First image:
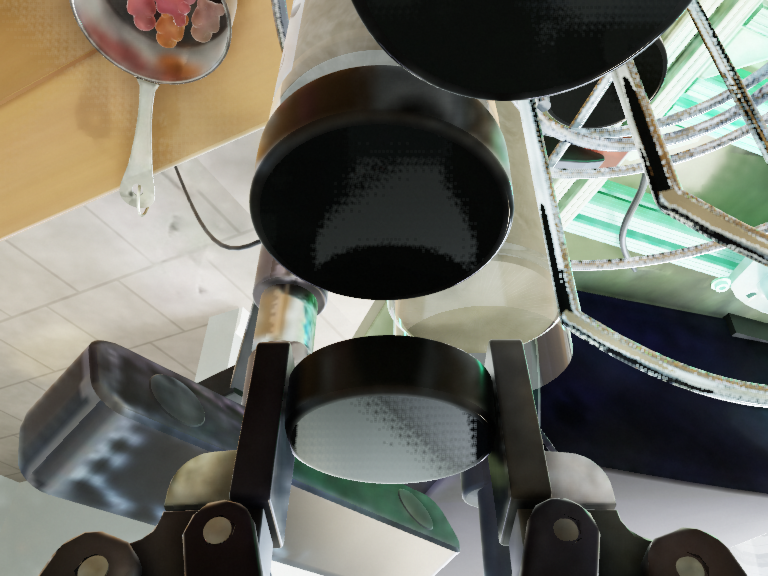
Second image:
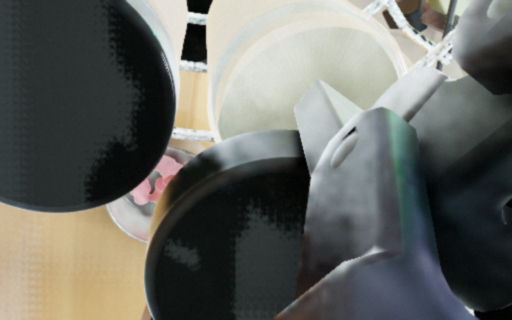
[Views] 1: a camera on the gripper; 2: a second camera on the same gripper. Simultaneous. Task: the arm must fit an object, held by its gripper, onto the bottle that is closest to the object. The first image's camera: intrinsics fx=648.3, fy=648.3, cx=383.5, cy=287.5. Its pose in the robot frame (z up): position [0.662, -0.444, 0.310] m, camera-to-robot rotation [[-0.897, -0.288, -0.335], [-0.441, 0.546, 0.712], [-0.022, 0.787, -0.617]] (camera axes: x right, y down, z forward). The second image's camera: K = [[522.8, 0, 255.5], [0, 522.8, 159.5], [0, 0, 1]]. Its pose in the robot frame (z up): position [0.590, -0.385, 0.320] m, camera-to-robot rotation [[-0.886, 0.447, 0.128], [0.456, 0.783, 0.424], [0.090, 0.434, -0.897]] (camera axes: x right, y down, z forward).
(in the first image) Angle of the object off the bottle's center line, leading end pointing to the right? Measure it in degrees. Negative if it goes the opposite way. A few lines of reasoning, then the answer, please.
Leading end at (390, 391)
10 mm back along its center line: (390, 433)
If it were straight, that would be at (389, 433)
The difference has a component of 0.4 px to the right
At about 4.72 px/mm, that's 0.4 / 4.72 = 0.1 mm
Its rear end leans asin(0.1 / 10) = 1° that way, so its leading end points to the left
Answer: -1
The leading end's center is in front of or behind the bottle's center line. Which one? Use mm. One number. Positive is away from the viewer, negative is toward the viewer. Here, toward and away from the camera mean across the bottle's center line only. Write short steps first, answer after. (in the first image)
The first image: leading end at (390, 391), bottle at (478, 312)
The second image: leading end at (272, 241), bottle at (312, 110)
Let g be the gap along the axis, d the offset away from the first image's camera, and s the offset to the right in the first image
s ≈ -20.6 mm
In the first image it looks 16.1 mm out along the axis: 0.81 g + 0.58 d + 0.05 s = 16.1
In the second image it looks 17.8 mm out along the axis: 0.4 g + 0.8 d - 0.45 s = 17.8
Solving: g = 21.0 mm, d = 0.1 mm
Answer: +0.1
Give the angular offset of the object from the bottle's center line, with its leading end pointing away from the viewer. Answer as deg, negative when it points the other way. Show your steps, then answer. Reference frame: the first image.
Leading end at (390, 391)
10 mm back along its center line: (390, 433)
If it were straight, that would be at (389, 433)
The difference has a component of 0.1 px toward the viewer
At about 2.11 px/mm, that's 0.1 / 2.11 = 0.0 mm
Its rear end leans asin(0.0 / 10) = 0° that way
Answer: 0
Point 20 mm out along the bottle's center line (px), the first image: (484, 386)
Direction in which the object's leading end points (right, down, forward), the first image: [0.01, -0.78, 0.62]
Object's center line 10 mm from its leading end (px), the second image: (279, 274)
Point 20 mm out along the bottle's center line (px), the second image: (333, 150)
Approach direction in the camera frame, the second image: [-0.09, -0.43, 0.90]
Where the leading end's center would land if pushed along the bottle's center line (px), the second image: (261, 187)
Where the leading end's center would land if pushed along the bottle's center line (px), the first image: (391, 315)
